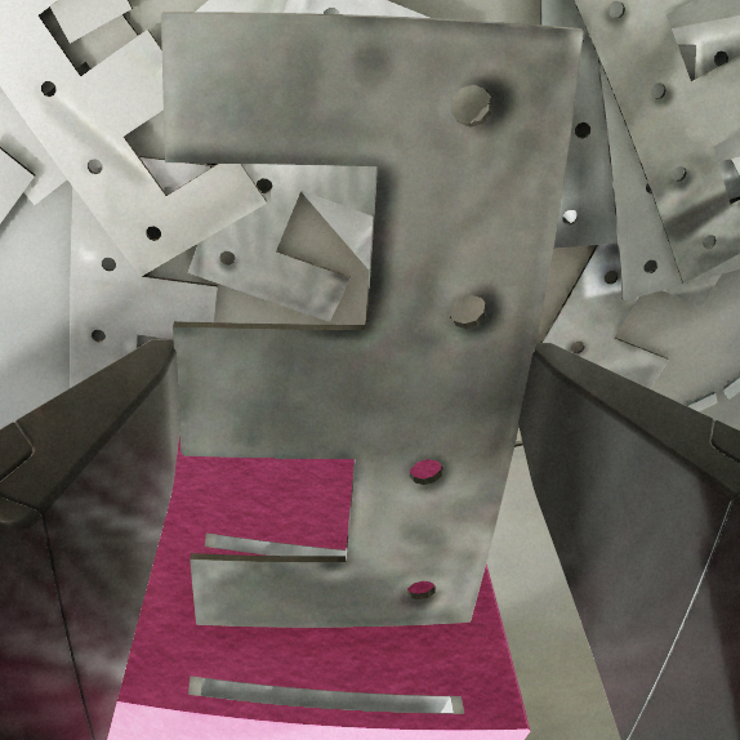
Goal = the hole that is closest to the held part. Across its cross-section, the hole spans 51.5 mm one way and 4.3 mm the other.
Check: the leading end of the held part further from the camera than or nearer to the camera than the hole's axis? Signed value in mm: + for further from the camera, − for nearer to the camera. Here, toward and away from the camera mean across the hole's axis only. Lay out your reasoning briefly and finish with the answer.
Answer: Leading end at [334, 624], hole at [330, 699]
Gap along the axis ≈ 26.9 mm
Pushed straight in, it lands at [306, 703]
Its miss has a component of 11.1 px nearer to the camera
Scale that way ≈ 3.91 px/mm
Offset = 11.1 / 3.91 = 2.8 mm
Final answer: -2.8
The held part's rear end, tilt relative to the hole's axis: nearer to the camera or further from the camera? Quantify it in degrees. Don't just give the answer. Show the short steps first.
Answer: If it were straight, the held part would be seen about 41° from end-on
It's seen about 38° from end-on
Its rear end leans 41 - 38 = 3° nearer to the camera, so its leading end points further from the camera
Final answer: Nearer, 3°
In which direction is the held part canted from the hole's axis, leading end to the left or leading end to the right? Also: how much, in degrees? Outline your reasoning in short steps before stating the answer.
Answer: Leading end at [334, 624]
50 mm back along its center line: [354, 401]
If it were straight, that would be at [408, 401]
The difference has a component of 50.5 px to the left
At about 7.16 px/mm, that's 50.5 / 7.16 = 7.1 mm
Its rear end leans asin(7.1 / 50) = 8° that way, so its leading end points to the right
Final answer: Right, 8°
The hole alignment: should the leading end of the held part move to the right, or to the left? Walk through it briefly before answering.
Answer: Leading end at [334, 624], hole at [330, 699]
Gap along the axis ≈ 26.9 mm
Pushed straight in, it lands at [306, 703]
Its miss has a component of 20.9 px to the left
Scale that way ≈ 4.99 px/mm
Offset = 20.9 / 4.99 = 4.2 mm
Final answer: Right
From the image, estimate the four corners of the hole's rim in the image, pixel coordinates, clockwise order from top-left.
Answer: [202, 678], [450, 696], [453, 712], [200, 695]
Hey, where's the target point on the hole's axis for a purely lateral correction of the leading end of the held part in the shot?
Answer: [361, 620]
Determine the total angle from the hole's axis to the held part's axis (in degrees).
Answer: 9°
